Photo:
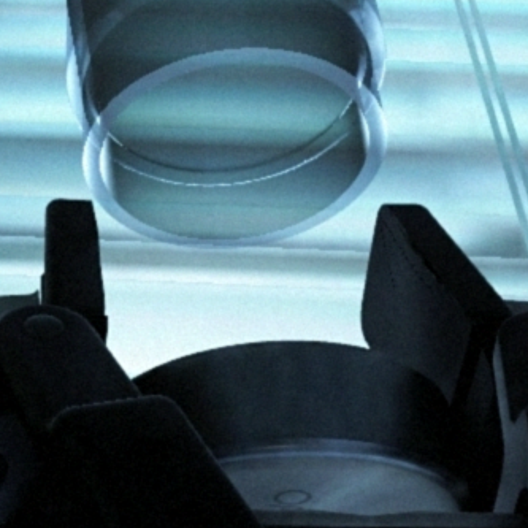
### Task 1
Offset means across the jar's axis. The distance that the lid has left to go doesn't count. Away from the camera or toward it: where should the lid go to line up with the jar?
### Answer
Toward it

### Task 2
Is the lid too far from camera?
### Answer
Yes
